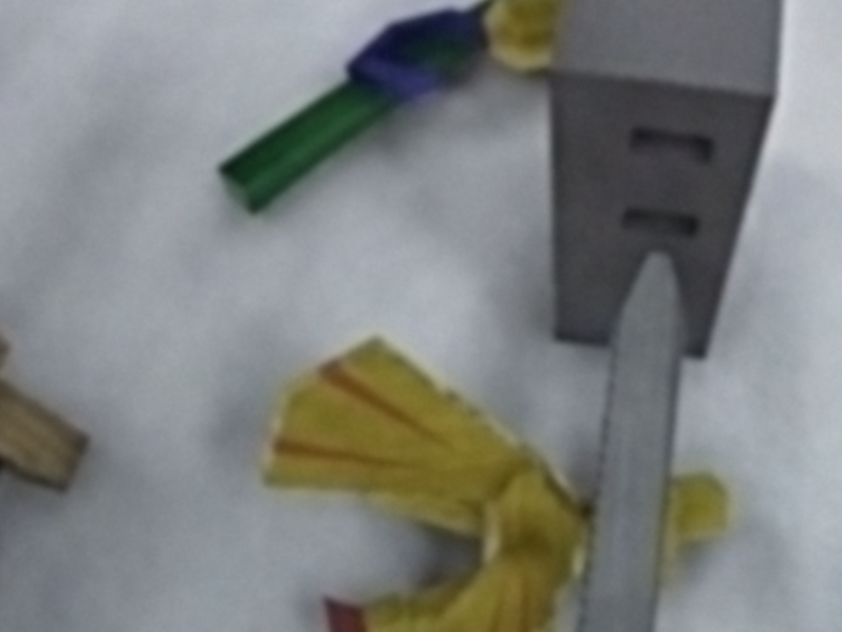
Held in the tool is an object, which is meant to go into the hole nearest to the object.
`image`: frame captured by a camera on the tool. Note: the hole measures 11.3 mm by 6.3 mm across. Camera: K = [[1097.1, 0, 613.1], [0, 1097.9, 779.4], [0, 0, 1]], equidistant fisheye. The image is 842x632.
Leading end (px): (657, 259)
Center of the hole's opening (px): (660, 222)
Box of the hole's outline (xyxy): [621, 206, 700, 239]
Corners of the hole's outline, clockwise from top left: (623, 206), (700, 216), (695, 239), (621, 229)
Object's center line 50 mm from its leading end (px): (621, 566)
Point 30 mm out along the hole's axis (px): (638, 398)
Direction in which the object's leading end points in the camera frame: [0.11, -0.98, 0.13]
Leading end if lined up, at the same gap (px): (657, 245)
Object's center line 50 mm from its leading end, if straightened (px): (618, 571)
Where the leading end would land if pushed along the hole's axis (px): (660, 237)
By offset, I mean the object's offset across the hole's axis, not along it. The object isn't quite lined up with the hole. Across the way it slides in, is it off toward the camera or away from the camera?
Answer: away
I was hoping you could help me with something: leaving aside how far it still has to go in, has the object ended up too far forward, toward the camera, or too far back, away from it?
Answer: back
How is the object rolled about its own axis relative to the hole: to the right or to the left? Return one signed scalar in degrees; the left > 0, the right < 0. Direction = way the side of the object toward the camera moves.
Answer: -5.5
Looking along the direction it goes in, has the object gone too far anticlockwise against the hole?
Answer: No
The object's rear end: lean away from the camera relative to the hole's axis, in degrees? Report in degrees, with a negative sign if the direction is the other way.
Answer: -2.5
